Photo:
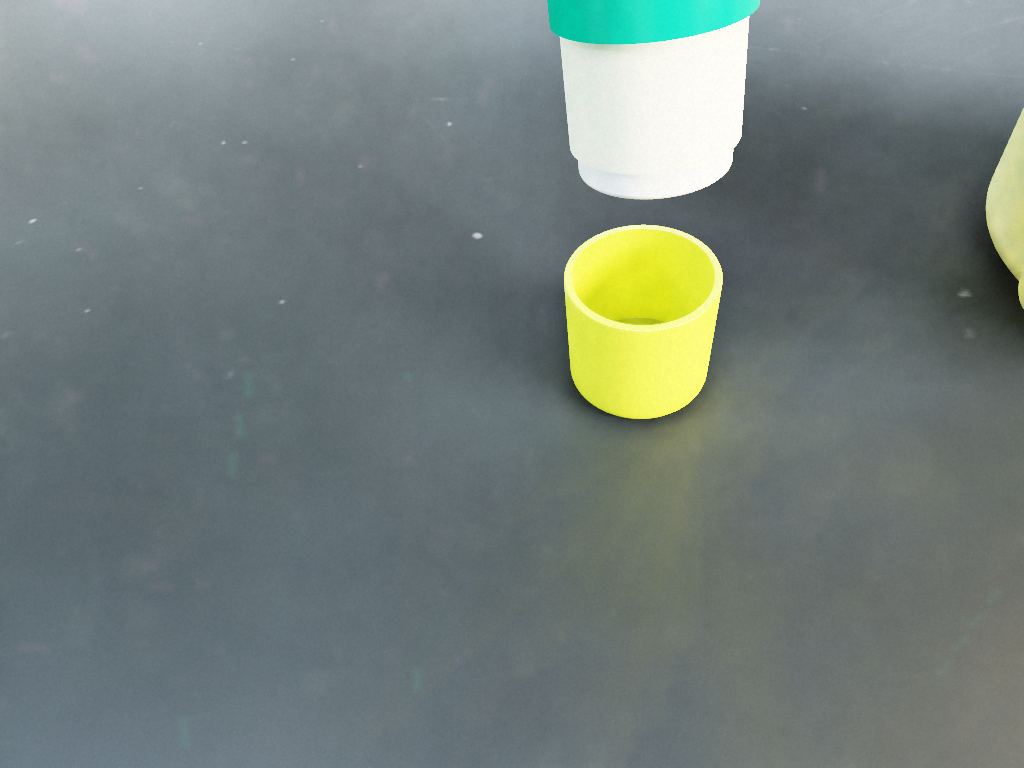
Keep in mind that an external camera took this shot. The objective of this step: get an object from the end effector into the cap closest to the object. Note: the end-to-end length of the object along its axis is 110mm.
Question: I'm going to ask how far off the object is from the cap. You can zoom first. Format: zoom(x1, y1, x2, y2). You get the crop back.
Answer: zoom(440, 0, 970, 530)
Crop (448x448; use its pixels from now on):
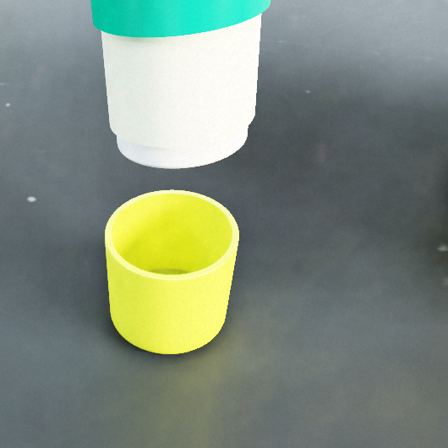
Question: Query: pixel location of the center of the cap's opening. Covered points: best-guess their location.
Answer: [171, 231]
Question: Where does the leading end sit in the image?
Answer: [181, 140]
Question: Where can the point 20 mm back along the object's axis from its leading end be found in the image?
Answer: [179, 31]
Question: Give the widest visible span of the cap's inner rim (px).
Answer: 121 px
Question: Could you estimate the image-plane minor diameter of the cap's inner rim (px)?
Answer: 81 px
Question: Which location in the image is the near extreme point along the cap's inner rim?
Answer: [168, 275]
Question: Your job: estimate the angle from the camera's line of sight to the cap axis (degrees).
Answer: 48°
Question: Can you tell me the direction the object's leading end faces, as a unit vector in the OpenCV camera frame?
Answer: [0.14, 0.75, 0.64]
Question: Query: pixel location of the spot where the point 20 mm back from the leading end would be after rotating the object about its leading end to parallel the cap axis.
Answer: [186, 39]
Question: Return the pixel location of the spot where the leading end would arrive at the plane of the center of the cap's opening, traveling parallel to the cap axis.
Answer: [175, 239]
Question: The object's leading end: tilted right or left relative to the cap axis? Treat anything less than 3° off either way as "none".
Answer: Right
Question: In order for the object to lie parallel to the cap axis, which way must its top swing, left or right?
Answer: Right
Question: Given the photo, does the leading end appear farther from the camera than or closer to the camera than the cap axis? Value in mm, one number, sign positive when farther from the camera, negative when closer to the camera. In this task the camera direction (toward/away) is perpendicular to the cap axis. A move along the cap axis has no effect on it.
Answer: -3
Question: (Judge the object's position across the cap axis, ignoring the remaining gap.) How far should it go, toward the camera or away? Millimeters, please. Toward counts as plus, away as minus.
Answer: -3 mm
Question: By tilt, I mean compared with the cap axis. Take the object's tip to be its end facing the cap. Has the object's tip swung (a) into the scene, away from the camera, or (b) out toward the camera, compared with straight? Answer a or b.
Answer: b
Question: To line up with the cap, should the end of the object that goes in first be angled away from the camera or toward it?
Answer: away
